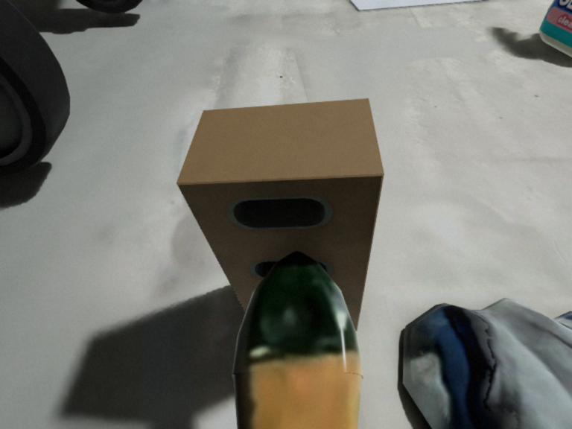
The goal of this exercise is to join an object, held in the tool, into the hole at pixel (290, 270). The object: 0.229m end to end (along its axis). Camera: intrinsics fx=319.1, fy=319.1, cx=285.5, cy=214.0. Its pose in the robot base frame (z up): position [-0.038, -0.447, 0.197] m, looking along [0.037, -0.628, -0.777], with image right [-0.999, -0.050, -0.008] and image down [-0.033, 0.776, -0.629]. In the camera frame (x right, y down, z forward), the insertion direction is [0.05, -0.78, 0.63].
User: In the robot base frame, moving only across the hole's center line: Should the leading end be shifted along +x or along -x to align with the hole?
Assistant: +x
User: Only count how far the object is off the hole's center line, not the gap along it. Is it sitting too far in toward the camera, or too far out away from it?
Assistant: Too far in toward the camera
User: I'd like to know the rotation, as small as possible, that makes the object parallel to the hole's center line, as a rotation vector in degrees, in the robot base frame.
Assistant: [1, 0, -1]
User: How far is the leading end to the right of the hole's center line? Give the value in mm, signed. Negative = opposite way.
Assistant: +2
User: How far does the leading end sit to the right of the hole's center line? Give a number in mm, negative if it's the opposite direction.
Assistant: +2
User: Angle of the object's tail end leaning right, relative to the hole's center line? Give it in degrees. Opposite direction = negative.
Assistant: +1
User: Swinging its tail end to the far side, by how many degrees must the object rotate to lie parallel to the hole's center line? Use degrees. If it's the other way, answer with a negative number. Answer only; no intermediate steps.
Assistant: -1
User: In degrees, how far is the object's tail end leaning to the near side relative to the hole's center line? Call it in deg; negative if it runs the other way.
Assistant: -1
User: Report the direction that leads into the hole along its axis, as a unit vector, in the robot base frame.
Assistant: [0.00, -1.00, 0.00]
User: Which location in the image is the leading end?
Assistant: (297, 254)
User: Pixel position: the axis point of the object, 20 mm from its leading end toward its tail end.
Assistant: (296, 306)
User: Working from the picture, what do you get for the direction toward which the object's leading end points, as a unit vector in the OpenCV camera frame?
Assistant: [0.02, -0.79, 0.62]
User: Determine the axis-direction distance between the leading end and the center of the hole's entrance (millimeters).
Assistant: 4
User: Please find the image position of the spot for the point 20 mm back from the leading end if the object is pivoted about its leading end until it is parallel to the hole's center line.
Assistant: (295, 306)
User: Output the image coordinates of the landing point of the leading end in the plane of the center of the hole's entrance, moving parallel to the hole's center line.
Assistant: (297, 244)
